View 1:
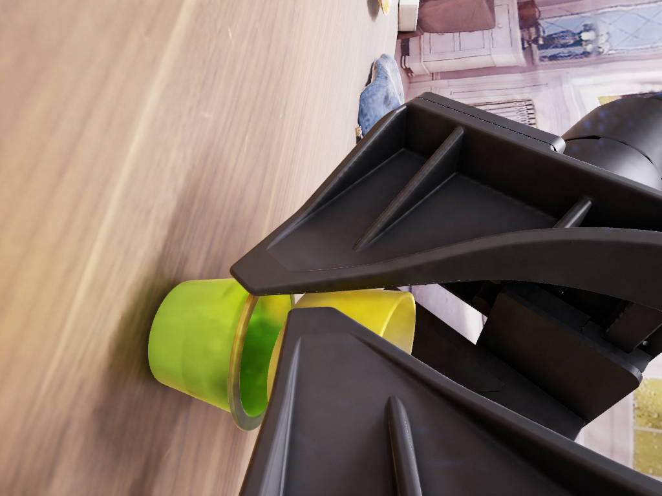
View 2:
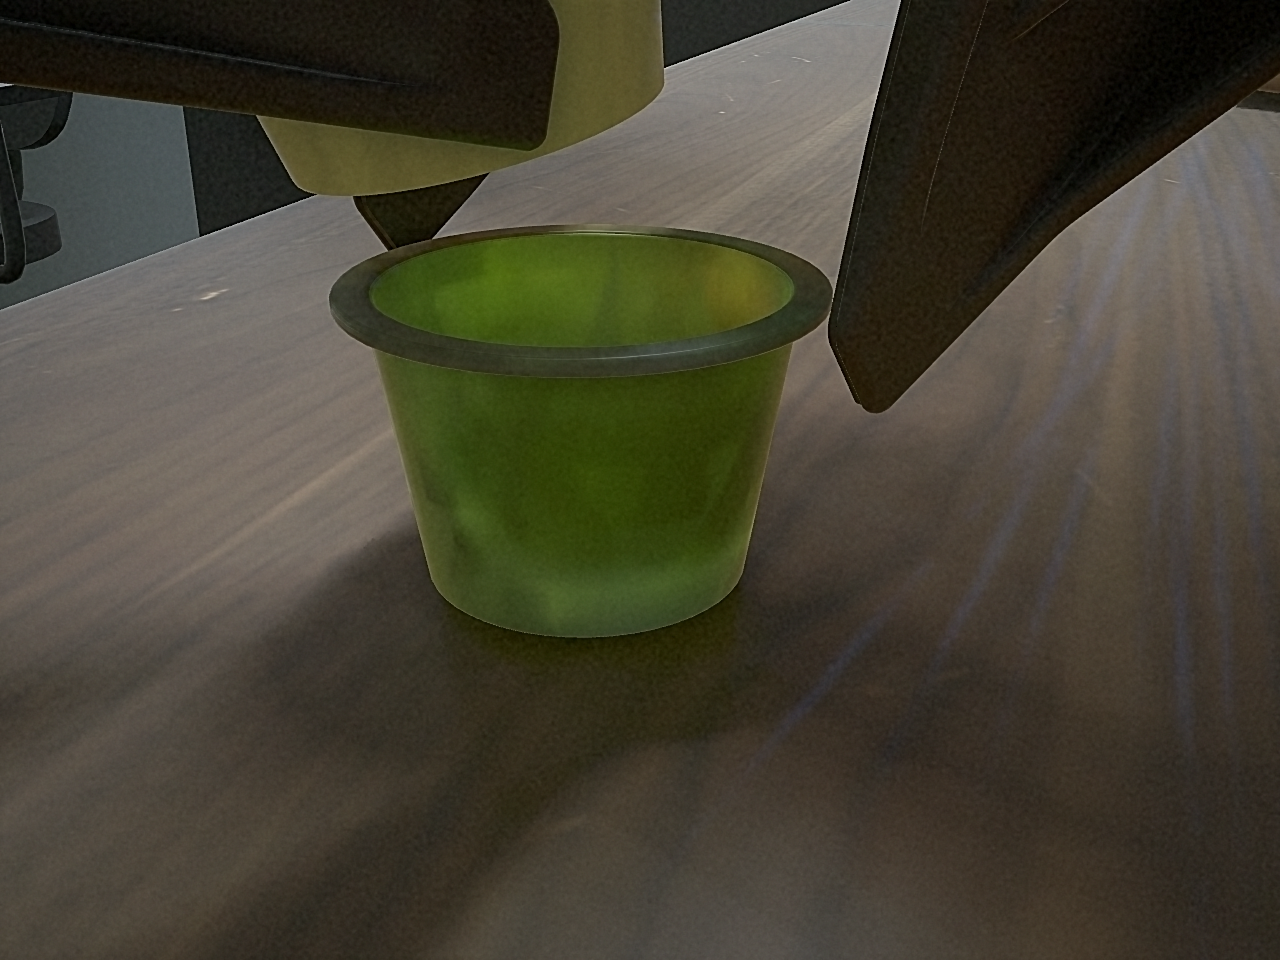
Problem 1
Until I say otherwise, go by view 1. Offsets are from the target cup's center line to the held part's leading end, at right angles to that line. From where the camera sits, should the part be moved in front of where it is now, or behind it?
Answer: behind

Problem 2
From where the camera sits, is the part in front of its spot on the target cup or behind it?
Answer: in front

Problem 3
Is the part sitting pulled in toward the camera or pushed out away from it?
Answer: Pulled in toward the camera, 12 mm.

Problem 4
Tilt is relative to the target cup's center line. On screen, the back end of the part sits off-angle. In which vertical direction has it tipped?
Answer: Down

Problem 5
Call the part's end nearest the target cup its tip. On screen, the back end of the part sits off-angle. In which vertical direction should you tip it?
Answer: Up

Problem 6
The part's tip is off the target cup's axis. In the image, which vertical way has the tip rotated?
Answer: Up

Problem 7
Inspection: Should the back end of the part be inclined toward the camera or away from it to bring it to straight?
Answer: The back end should be inclined 11° away from the camera.
